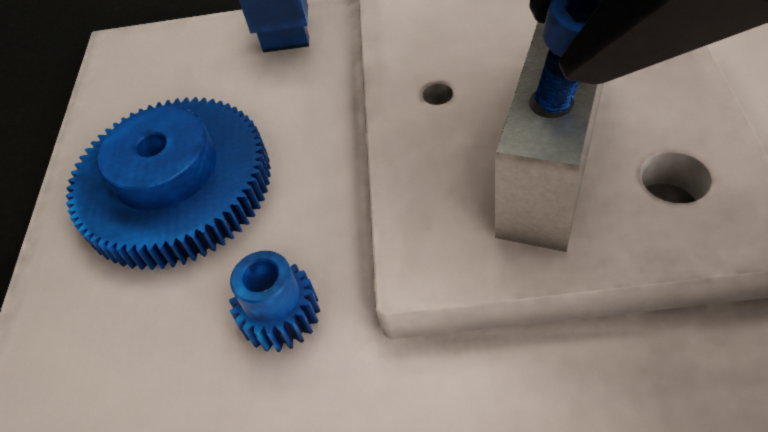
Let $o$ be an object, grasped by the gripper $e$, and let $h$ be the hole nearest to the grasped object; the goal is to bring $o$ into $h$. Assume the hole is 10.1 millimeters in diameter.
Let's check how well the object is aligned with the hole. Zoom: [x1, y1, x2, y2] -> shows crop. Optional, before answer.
[470, 0, 660, 190]
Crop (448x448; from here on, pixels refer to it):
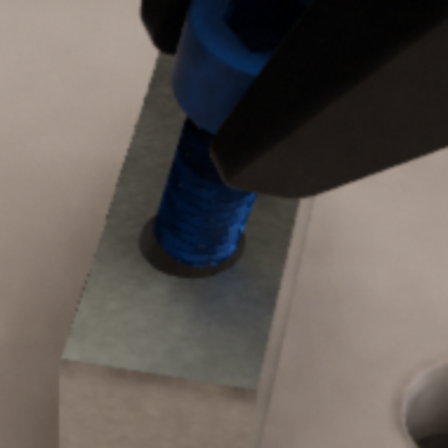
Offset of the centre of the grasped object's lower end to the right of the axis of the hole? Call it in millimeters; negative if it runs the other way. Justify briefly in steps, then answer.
Bottom at (195, 235), hole at (191, 241)
Gap along the axis ≈ 1.4 mm
Pushed straight in, it lands at (194, 245)
Its miss has a component of 2.8 px to the right
Scale that way ≈ 10.57 px/mm
Offset = 2.8 / 10.57 = 0.3 mm
So: 0.3
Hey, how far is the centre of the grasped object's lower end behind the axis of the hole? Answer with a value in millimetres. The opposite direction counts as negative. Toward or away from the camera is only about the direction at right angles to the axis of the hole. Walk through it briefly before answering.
Bottom at (195, 235), hole at (191, 241)
Gap along the axis ≈ 1.4 mm
Pushed straight in, it lands at (194, 245)
Its miss has a component of 4.4 px toward the viewer
Scale that way ≈ 7.28 px/mm
Offset = 4.4 / 7.28 = 0.6 mm
So: -0.6
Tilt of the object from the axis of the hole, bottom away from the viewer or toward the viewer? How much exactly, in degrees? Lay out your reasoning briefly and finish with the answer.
Bottom at (195, 235)
20 mm back along its center line: (244, 89)
If it were straight, that would be at (210, 65)
The difference has a component of 19.3 px toward the viewer
At about 7.55 px/mm, that's 19.3 / 7.55 = 2.6 mm
Its rear end leans asin(2.6 / 20) = 7° that way, so its bottom points away from the viewer
So: 7° away
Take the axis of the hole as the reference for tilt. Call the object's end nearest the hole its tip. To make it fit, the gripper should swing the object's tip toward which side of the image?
Right
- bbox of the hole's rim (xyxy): [138, 204, 245, 278]
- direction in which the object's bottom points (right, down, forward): [0.01, 0.47, 0.88]
